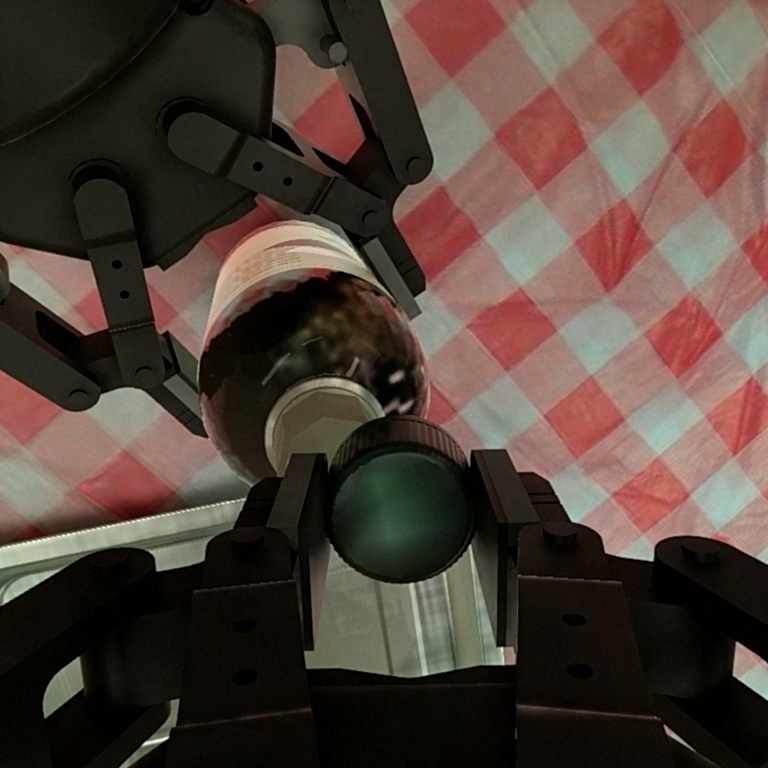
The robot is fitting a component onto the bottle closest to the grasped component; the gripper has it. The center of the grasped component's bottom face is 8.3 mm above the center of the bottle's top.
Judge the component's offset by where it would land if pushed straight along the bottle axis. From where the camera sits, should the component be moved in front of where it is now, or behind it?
in front

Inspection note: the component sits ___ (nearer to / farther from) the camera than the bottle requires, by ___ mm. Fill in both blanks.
Farther from, 5.2 mm

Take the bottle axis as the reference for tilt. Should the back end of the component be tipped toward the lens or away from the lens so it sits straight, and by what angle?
Away from the lens, 5°

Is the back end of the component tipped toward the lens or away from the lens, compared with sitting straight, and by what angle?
Toward the lens, 5°

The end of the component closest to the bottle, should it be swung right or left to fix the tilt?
It should be swung left.

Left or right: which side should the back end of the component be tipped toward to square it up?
Right
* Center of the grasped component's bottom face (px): [399, 482]
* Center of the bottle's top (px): [333, 463]
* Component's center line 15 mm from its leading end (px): [401, 512]
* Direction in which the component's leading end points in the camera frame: [0.00, -0.27, 0.96]
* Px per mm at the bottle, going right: 4.7
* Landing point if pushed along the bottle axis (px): [392, 465]
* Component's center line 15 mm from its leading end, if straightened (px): [413, 515]
